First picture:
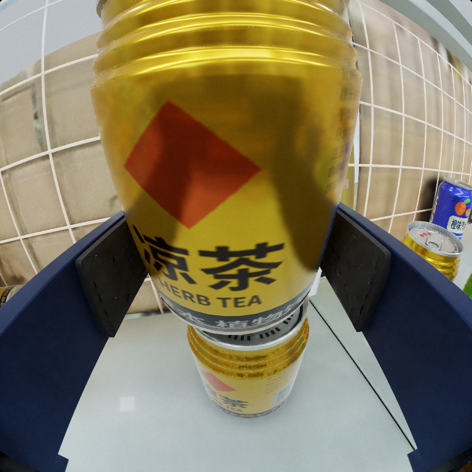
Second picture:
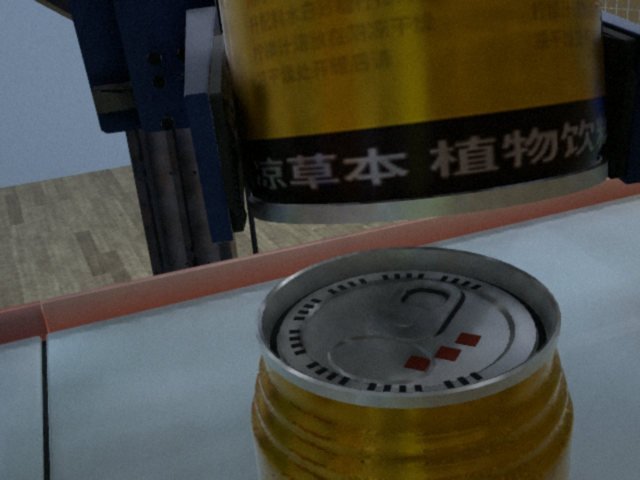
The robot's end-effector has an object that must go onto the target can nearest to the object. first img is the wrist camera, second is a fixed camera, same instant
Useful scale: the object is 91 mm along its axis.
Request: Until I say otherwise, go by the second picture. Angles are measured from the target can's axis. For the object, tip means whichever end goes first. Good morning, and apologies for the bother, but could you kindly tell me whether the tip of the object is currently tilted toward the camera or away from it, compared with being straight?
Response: Toward

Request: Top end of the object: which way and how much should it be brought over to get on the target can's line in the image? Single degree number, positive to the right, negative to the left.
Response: 3.8°

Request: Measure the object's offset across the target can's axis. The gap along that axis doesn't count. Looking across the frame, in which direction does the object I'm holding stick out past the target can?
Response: To the right.

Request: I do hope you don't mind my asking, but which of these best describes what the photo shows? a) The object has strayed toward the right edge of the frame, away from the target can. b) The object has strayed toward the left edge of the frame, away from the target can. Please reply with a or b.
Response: a

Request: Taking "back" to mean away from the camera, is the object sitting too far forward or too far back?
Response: too far back

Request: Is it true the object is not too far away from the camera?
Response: No
